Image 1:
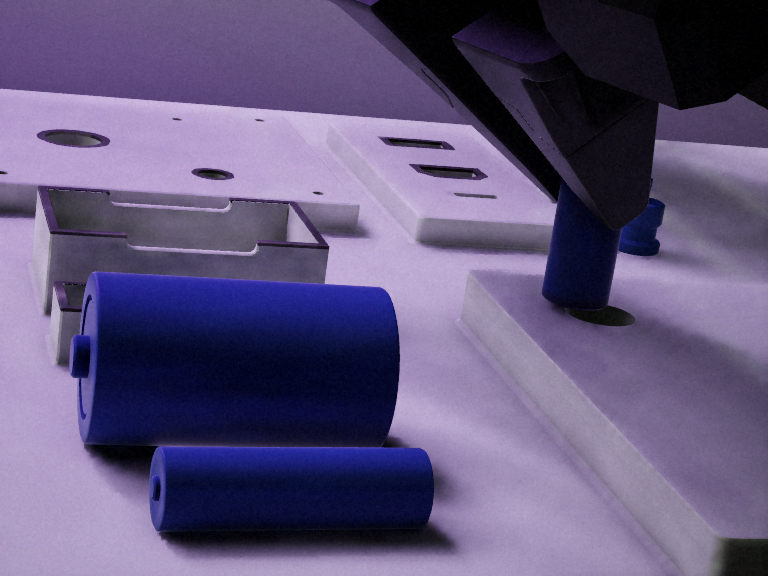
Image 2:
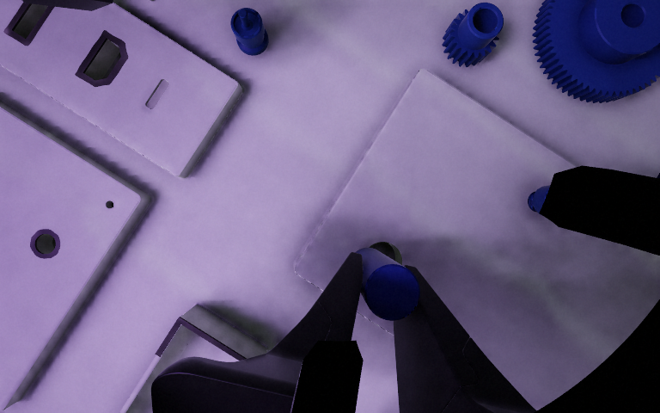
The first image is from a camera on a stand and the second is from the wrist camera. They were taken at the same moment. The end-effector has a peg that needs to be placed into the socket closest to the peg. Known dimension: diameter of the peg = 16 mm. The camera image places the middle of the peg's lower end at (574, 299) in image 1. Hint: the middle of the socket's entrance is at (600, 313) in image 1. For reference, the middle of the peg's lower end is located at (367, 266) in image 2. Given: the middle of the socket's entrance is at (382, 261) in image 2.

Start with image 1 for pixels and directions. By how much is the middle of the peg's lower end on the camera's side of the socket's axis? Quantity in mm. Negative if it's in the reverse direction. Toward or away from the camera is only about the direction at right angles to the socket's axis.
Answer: -2.3

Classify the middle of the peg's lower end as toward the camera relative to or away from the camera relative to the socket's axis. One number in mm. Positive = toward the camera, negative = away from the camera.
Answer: -2.3

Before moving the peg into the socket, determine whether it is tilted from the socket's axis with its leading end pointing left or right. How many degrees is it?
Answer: 0°

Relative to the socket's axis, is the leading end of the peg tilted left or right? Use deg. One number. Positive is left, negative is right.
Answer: 0

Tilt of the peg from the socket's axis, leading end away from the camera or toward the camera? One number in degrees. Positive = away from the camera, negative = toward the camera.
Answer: 0

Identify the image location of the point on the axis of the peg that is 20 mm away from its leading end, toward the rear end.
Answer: (589, 220)

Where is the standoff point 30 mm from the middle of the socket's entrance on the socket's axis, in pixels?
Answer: (622, 192)

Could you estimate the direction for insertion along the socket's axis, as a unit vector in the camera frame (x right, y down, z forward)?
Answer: [-0.13, 0.95, 0.30]

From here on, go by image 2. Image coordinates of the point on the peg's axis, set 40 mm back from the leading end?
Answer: (386, 286)

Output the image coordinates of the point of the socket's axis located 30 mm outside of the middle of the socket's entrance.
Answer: (398, 273)

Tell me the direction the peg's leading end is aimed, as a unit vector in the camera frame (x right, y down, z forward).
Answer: [-0.04, 0.02, 1.00]

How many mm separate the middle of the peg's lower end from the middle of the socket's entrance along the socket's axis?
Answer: 1.6 mm

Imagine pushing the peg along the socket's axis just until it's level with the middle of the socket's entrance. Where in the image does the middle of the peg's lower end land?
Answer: (367, 265)

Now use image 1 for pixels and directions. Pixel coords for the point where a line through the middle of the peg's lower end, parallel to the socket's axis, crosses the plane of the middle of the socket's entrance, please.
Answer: (573, 306)

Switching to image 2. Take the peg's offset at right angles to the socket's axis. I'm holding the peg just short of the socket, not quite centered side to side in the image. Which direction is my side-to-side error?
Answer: Leftward.

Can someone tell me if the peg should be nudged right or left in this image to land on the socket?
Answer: It should be nudged right.

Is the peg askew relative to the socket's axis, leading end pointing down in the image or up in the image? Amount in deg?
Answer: 0°
